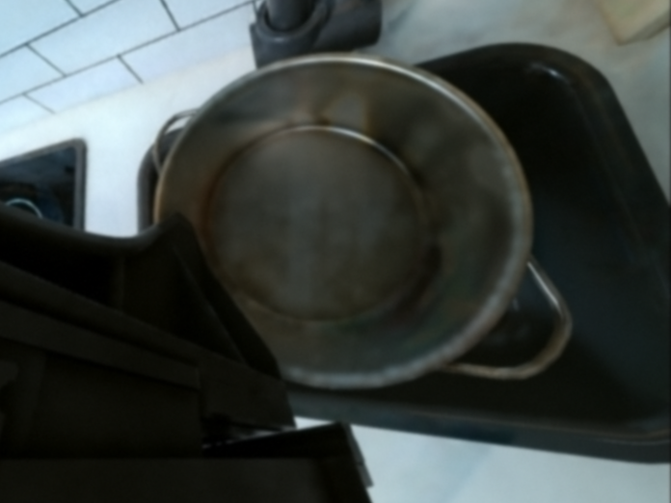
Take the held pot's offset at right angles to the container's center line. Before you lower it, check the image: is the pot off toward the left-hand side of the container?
Yes
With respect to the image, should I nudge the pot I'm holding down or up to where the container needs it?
down
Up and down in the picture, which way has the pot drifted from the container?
Up
